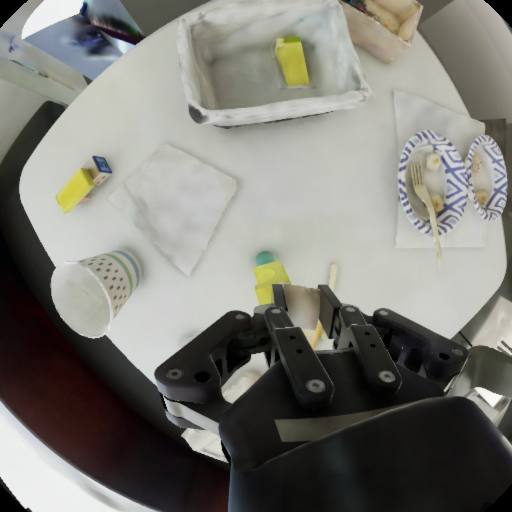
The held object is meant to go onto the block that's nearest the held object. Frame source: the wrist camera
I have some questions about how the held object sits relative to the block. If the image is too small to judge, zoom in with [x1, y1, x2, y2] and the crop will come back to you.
[220, 220, 350, 350]
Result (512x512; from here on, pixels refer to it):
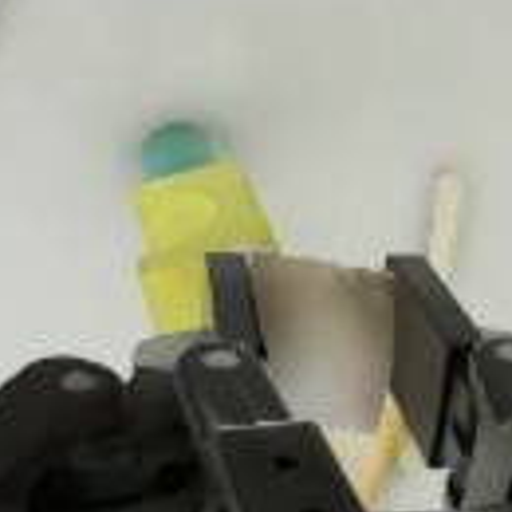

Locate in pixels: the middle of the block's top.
[224, 319]

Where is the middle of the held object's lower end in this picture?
[288, 325]

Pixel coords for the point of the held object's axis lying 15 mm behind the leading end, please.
[303, 334]

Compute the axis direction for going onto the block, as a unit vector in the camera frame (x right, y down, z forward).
[-0.03, -0.25, 0.97]

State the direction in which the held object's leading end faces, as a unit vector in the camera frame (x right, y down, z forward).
[-0.02, 0.07, 1.00]

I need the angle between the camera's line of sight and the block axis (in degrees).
27°

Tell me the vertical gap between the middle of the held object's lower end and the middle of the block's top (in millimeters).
8.1 mm

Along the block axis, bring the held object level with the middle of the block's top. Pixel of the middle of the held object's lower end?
[282, 308]

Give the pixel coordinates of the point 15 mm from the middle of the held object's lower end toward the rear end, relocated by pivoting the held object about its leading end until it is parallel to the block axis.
[303, 360]

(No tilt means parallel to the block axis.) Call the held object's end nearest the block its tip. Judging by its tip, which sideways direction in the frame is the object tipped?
Left

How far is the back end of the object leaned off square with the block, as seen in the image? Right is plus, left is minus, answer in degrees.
6°

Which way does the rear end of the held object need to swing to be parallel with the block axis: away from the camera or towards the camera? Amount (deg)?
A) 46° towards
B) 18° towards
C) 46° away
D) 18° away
D

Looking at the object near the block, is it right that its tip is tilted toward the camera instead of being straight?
No

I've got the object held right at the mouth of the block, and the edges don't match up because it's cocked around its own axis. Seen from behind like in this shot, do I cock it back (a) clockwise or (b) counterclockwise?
b

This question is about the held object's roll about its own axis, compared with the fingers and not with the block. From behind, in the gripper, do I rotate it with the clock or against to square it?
against

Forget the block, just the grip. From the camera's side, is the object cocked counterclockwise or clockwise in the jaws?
clockwise

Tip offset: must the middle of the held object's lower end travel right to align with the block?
No

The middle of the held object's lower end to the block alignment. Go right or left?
Left

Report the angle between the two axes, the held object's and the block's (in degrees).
19°
